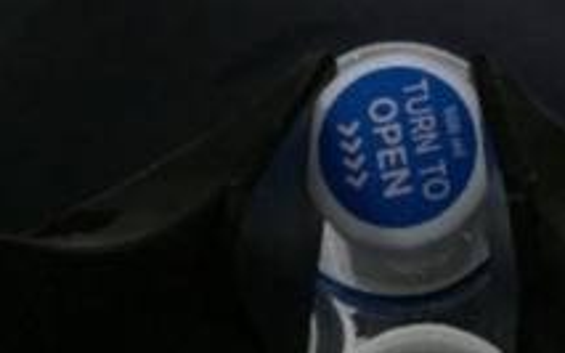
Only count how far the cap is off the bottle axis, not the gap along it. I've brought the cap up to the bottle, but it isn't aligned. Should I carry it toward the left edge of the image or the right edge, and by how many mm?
The left edge, 3 mm
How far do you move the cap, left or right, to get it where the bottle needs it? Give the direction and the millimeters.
3 mm left
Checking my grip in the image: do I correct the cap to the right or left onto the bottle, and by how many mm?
Left, 3 mm
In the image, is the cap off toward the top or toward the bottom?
Bottom
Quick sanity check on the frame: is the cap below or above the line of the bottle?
Below
